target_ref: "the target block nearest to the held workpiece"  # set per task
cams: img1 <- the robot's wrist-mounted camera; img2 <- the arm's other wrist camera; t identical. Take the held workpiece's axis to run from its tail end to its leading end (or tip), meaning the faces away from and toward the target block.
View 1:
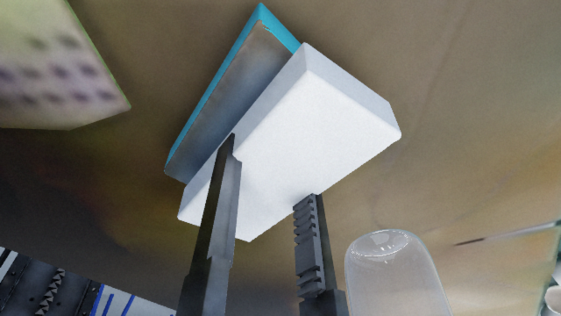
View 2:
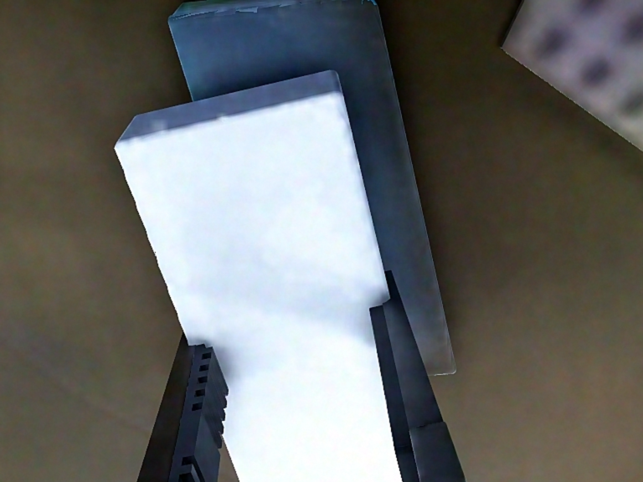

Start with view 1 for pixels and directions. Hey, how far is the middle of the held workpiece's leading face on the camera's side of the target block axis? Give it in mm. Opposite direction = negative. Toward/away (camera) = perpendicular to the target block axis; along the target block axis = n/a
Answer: 5

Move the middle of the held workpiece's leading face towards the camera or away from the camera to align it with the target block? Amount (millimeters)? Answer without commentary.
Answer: 5 mm away

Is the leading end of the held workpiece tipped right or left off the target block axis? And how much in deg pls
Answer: 0°

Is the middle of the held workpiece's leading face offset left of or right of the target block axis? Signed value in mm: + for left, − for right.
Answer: -17

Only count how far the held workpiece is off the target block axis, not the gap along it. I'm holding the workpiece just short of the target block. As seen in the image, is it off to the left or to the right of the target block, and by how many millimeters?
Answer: To the right, 17 mm

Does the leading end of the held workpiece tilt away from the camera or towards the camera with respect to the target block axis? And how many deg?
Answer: 1° towards
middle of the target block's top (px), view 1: [237, 139]
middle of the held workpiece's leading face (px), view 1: [271, 153]
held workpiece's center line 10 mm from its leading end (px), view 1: [271, 169]
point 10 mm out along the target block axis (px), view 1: [235, 153]
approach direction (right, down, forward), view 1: [-0.01, -0.73, 0.68]
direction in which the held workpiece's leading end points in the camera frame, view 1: [-0.01, -0.75, 0.67]
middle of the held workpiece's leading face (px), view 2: [293, 301]
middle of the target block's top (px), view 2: [329, 220]
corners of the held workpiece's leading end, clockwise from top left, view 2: [126, 118], [336, 65], [423, 443], [261, 477]
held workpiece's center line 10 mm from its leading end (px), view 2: [293, 323]
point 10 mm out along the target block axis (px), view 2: [331, 238]
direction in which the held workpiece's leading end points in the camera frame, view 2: [-0.04, -0.44, 0.90]
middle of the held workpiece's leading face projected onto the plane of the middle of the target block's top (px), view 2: [292, 274]
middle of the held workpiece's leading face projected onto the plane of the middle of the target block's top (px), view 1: [271, 134]

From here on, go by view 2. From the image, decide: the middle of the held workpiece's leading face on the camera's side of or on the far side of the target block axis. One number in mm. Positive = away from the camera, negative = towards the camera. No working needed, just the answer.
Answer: 15
